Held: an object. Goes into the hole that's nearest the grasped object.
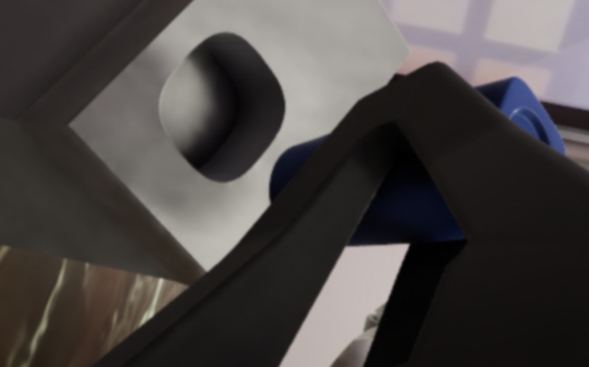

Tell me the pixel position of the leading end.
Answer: (306, 196)
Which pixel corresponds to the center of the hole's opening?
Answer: (226, 107)
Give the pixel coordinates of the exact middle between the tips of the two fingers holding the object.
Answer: (445, 125)
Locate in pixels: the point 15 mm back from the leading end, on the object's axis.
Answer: (381, 181)
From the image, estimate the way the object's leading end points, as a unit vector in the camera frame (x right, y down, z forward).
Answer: [-0.76, 0.22, 0.61]
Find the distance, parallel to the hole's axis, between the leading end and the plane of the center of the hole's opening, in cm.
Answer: 1.40 cm
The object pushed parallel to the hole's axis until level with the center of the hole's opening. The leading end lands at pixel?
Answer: (251, 188)
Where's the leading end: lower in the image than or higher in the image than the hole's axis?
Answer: Lower
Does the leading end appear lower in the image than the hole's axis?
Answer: Yes
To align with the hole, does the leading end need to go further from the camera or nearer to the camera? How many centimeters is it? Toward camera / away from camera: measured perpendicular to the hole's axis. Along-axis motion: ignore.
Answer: 0.67 cm nearer
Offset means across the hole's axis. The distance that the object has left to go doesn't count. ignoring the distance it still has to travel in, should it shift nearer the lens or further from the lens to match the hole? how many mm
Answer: nearer the lens, 6.7 mm
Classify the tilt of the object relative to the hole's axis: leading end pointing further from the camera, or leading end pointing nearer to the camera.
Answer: Nearer
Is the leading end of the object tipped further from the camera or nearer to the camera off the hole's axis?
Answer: Nearer
